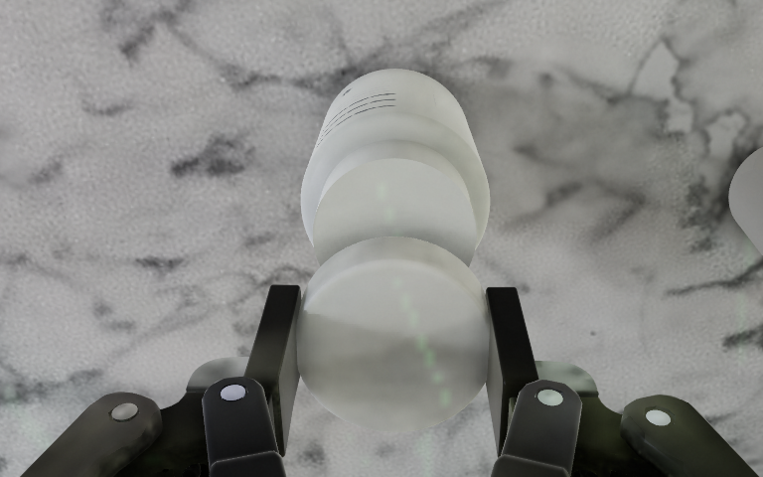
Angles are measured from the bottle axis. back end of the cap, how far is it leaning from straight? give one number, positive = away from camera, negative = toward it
+2°

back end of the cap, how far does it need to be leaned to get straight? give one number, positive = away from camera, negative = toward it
-2°

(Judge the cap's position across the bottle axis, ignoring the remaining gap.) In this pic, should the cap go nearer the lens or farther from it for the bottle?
Nearer

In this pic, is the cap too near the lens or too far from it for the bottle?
Too far

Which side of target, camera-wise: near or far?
Far.
